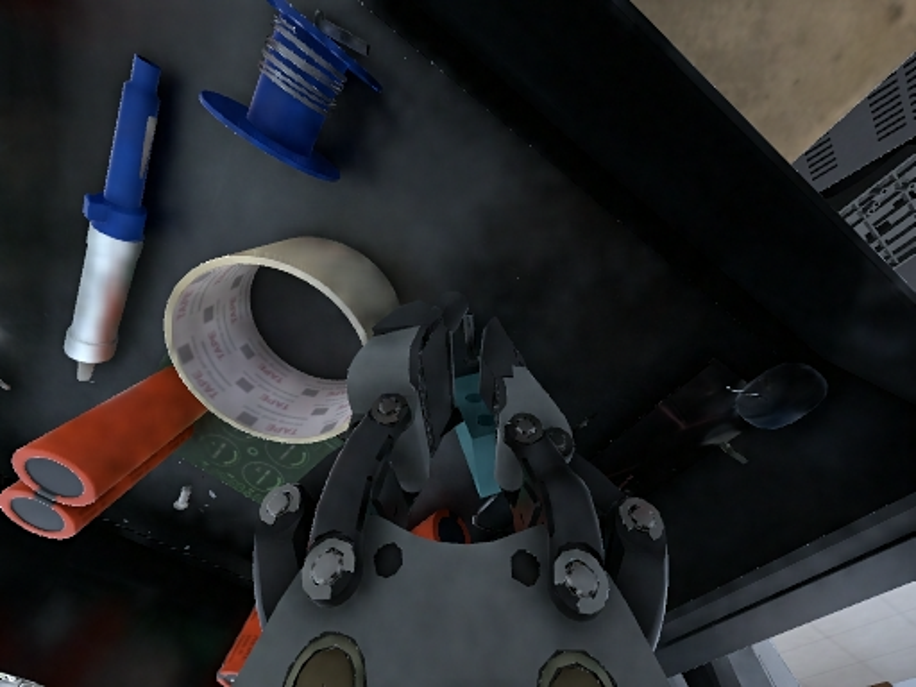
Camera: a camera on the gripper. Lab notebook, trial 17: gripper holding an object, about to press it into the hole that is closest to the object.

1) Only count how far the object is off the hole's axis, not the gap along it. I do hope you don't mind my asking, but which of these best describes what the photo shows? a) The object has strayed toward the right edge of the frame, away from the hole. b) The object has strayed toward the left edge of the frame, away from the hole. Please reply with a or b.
b
